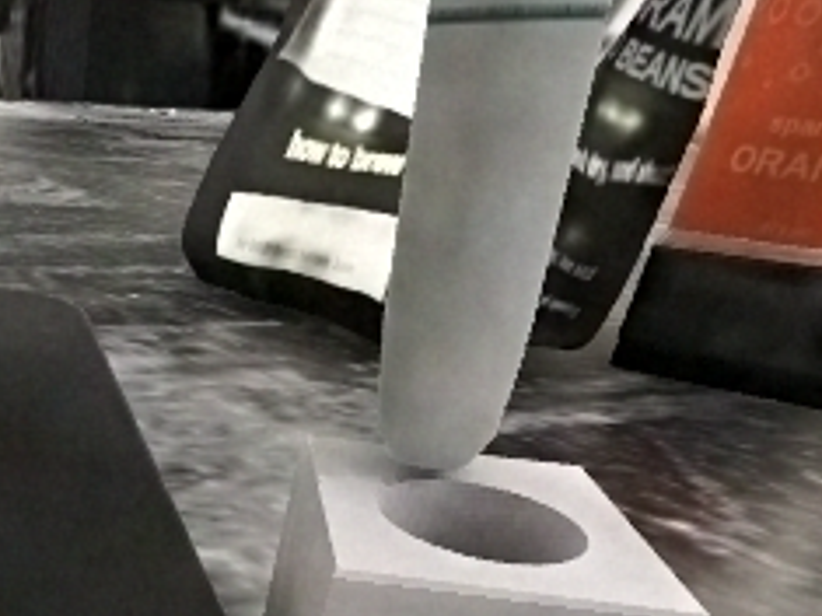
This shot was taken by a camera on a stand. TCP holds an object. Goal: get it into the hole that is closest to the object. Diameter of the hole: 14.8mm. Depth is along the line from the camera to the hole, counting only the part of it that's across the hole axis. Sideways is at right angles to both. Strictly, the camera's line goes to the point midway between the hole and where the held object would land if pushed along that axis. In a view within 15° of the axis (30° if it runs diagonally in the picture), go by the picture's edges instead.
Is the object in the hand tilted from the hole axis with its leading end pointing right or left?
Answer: Right
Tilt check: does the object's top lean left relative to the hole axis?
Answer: Yes
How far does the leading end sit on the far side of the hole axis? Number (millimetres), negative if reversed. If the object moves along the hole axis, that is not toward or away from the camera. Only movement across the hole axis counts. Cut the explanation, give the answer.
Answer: 7
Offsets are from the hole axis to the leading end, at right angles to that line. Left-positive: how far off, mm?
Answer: 5 mm
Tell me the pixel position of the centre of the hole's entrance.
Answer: (480, 518)
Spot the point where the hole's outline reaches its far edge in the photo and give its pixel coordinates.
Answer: (487, 486)
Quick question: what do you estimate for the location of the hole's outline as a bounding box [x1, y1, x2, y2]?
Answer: [377, 479, 588, 565]
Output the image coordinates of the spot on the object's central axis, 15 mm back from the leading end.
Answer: (466, 265)
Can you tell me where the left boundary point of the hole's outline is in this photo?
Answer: (378, 495)
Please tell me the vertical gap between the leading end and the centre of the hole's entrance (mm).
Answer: 1
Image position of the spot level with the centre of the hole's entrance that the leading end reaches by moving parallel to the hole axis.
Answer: (425, 475)
